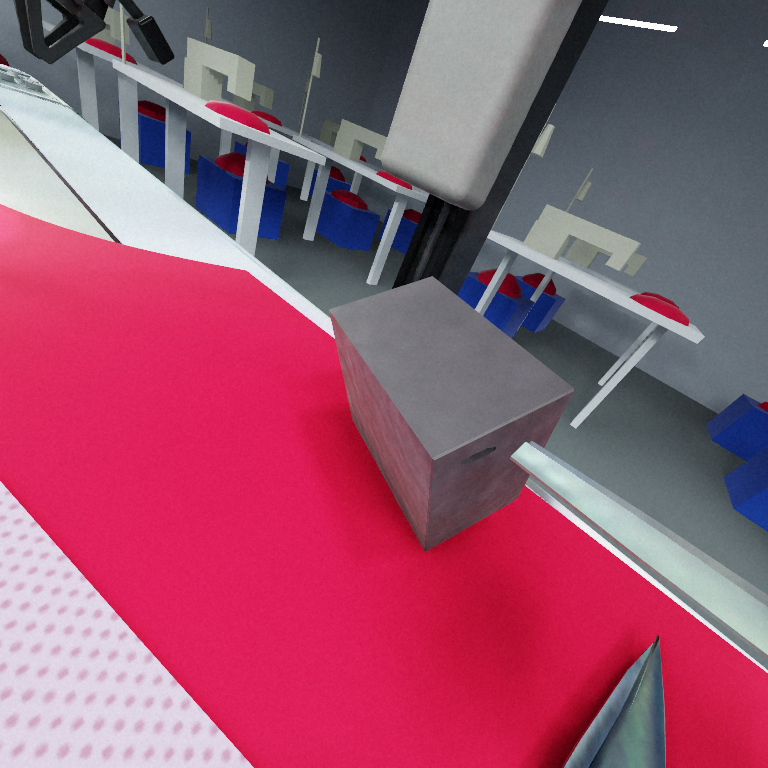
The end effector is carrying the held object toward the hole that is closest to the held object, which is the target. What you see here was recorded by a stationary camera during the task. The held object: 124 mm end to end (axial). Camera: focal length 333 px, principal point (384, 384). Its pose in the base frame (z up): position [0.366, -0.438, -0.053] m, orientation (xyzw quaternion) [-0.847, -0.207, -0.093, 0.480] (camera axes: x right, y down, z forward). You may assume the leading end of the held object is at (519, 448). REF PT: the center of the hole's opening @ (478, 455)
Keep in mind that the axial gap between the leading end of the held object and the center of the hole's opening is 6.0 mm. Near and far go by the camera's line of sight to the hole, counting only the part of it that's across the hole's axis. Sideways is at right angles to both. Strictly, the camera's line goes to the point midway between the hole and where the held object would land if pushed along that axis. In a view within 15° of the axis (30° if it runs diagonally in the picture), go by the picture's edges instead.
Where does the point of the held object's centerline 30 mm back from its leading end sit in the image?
(688, 568)

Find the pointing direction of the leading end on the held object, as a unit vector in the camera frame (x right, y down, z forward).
[-0.66, -0.52, 0.54]

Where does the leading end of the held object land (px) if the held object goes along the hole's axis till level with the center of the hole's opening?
(500, 427)

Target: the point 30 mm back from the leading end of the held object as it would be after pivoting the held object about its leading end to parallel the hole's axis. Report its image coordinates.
(661, 601)

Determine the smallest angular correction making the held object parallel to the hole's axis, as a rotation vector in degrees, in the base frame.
[5, 5, -13]

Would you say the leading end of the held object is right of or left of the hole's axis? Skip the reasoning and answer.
Right

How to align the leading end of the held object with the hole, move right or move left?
Left

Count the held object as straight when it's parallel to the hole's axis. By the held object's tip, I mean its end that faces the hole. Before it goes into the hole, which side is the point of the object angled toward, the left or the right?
It's angled toward the left.

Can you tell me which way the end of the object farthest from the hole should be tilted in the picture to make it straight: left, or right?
Left

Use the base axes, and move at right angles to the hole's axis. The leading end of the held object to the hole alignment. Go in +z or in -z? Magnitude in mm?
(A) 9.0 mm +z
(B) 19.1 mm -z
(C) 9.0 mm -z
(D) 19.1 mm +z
C

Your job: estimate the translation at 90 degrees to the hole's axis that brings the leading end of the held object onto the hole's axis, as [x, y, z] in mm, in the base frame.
[-0.1, -0.1, -9.0]

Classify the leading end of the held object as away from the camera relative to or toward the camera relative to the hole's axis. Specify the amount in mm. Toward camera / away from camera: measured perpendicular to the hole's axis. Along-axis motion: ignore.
Toward, 4.8 mm

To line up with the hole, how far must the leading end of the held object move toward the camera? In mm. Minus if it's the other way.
-4.8

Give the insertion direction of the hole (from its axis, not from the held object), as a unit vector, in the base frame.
[-0.70, 0.71, 0.00]

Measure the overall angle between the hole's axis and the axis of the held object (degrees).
15°
